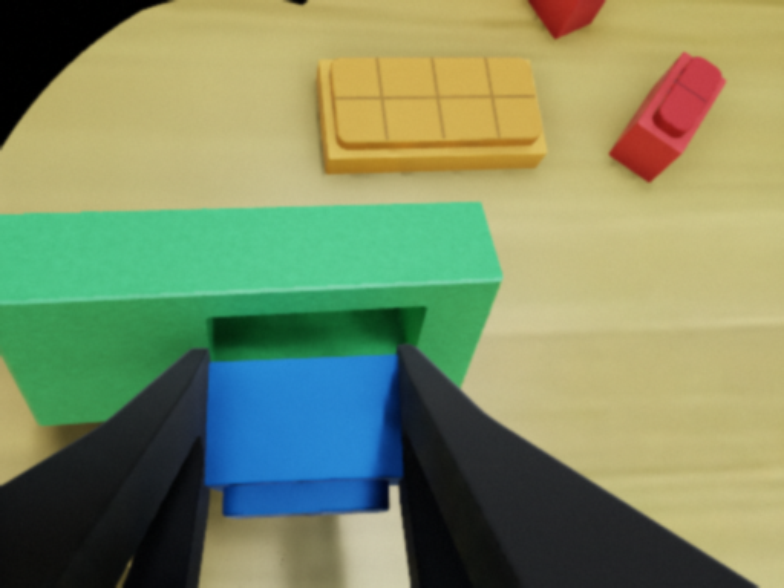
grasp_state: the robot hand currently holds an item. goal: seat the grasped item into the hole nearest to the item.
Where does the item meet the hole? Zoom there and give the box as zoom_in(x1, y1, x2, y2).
zoom_in(20, 130, 420, 530)
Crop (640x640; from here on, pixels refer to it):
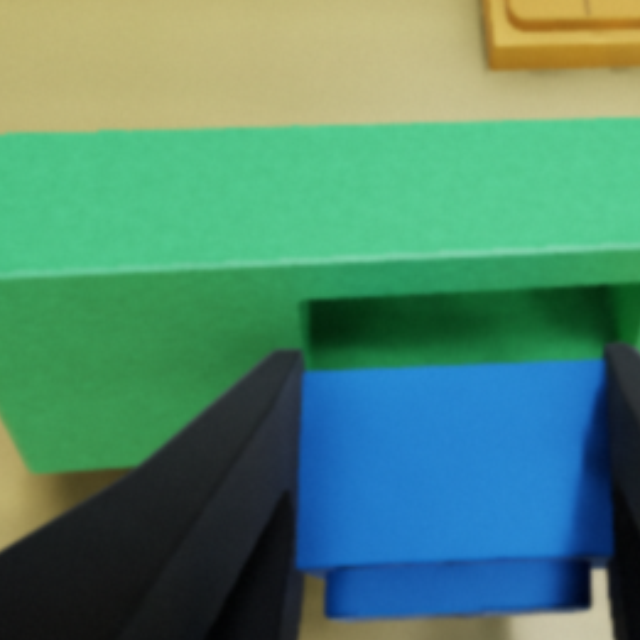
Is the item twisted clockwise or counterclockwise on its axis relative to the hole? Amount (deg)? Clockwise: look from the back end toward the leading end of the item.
counterclockwise, 9 degrees
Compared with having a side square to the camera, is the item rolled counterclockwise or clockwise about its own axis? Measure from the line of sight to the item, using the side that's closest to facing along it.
counterclockwise
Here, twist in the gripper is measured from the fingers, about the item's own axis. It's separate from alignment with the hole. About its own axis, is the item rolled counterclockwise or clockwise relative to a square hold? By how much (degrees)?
counterclockwise, 5 degrees
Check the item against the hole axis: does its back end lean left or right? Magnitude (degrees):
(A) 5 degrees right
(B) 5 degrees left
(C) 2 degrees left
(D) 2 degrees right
B
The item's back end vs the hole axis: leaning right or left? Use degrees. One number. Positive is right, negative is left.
-5
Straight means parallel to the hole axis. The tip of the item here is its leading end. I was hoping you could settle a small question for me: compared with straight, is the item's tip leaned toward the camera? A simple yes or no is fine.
Yes
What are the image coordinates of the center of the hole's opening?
[475, 344]
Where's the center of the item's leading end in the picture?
[459, 382]
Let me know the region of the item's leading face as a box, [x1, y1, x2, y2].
[293, 358, 607, 404]
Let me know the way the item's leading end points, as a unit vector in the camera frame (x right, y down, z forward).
[-0.04, -0.95, 0.32]
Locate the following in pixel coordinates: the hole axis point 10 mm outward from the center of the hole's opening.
[484, 425]
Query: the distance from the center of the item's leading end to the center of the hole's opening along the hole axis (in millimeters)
4.5 mm
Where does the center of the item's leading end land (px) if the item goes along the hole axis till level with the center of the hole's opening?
[456, 347]
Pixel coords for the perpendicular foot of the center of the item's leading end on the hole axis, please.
[479, 380]
